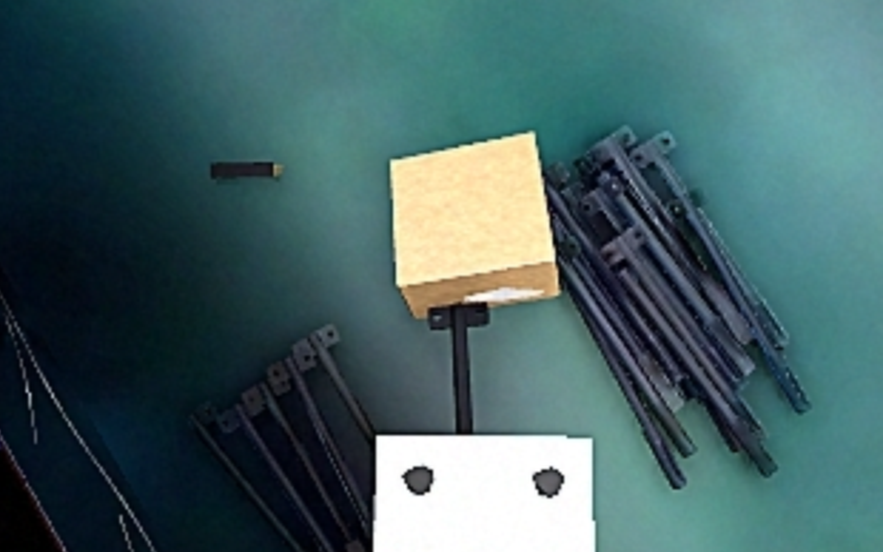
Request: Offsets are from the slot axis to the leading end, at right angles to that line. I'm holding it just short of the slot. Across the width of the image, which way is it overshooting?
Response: To the left.
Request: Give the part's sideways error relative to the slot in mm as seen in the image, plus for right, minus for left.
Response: -13.9 mm
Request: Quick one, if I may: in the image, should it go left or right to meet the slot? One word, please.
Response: right
